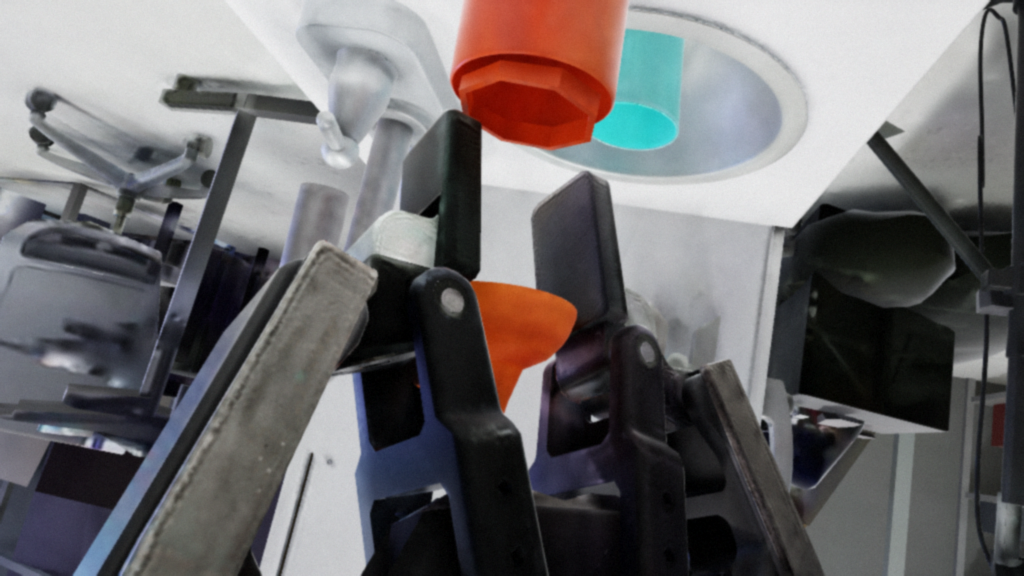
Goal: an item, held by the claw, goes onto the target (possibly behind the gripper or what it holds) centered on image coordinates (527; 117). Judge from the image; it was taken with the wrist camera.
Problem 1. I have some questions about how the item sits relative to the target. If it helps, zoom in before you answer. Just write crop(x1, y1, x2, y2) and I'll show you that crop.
crop(220, 20, 670, 470)
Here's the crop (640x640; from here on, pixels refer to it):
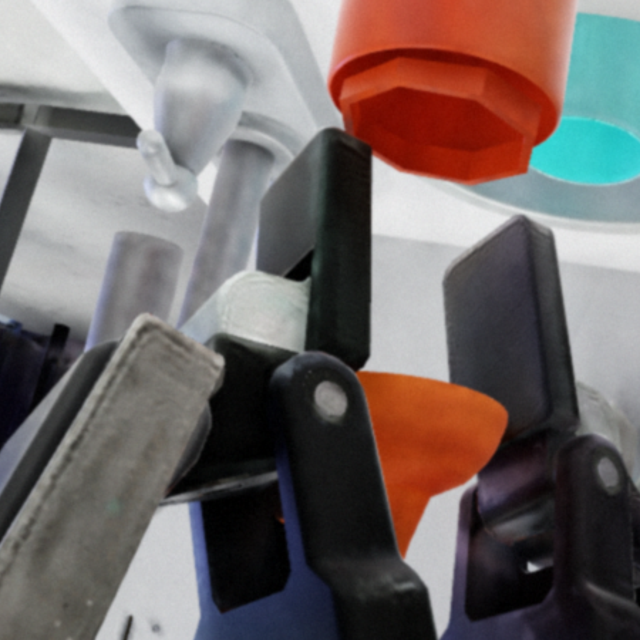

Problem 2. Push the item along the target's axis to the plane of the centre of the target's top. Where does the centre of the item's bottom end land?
x=439, y=176

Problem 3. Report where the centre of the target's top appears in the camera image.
x=436, y=138

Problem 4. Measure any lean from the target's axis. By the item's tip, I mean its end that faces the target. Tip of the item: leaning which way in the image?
Left

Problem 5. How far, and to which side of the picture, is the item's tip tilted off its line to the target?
5° to the left

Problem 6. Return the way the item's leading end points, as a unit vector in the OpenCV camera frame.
[0.11, -0.95, 0.31]

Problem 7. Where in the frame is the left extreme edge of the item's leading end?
x=271, y=389

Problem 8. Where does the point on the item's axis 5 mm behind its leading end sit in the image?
x=386, y=437

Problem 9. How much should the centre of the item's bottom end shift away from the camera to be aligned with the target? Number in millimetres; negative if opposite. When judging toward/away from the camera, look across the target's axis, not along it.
-12.6

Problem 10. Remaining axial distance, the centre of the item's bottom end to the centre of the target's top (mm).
37.3 mm

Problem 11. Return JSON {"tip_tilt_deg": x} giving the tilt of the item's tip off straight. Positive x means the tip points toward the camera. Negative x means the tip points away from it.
{"tip_tilt_deg": -6}

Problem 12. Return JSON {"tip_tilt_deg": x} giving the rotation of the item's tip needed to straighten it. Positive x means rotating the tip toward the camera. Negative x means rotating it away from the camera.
{"tip_tilt_deg": 6}

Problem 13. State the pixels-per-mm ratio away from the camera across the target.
3.2

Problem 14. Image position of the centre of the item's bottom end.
x=390, y=404

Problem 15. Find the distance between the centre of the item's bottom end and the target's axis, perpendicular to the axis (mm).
12.7 mm
